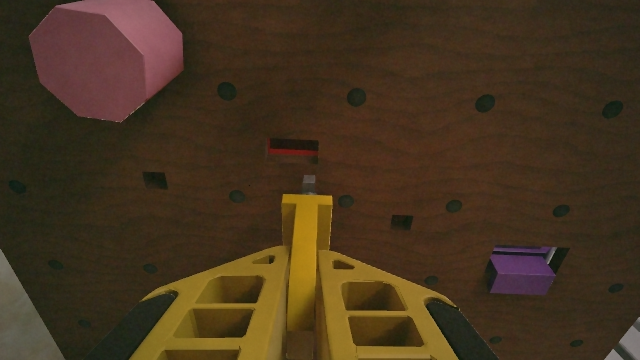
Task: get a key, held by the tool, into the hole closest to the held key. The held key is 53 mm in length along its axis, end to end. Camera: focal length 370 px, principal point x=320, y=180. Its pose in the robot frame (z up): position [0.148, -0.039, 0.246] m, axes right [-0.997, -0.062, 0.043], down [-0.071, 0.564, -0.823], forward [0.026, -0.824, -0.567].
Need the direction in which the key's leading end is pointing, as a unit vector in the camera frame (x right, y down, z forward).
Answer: [0.01, -0.60, 0.80]

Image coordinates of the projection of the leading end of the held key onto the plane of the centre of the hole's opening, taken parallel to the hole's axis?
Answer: x=309, y=178

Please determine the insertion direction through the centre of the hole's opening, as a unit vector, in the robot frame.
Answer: [0.05, -1.00, -0.02]

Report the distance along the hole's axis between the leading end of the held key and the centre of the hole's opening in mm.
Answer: 9 mm

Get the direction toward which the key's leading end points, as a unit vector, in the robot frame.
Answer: [0.05, -1.00, 0.05]

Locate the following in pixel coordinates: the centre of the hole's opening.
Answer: x=291, y=151

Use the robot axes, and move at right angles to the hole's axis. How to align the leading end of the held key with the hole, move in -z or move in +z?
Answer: +z

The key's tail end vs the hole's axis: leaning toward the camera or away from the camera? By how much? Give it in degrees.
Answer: away, 4 degrees

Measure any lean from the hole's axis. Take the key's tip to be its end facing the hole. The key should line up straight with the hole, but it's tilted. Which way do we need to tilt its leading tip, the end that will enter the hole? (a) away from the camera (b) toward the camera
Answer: a

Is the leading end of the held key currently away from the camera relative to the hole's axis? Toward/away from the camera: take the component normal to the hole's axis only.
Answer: yes

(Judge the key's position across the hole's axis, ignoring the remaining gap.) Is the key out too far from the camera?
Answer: Yes

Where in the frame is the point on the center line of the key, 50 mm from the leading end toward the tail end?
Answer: x=300, y=334

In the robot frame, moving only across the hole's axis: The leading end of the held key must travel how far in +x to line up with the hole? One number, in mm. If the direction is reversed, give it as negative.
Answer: 6

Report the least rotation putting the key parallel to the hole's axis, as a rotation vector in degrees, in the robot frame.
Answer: [4, 0, 0]

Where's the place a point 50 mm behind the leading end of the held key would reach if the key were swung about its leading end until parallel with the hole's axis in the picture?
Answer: x=299, y=325

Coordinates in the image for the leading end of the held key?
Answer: x=308, y=193

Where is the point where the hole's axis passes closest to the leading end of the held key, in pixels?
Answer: x=289, y=165
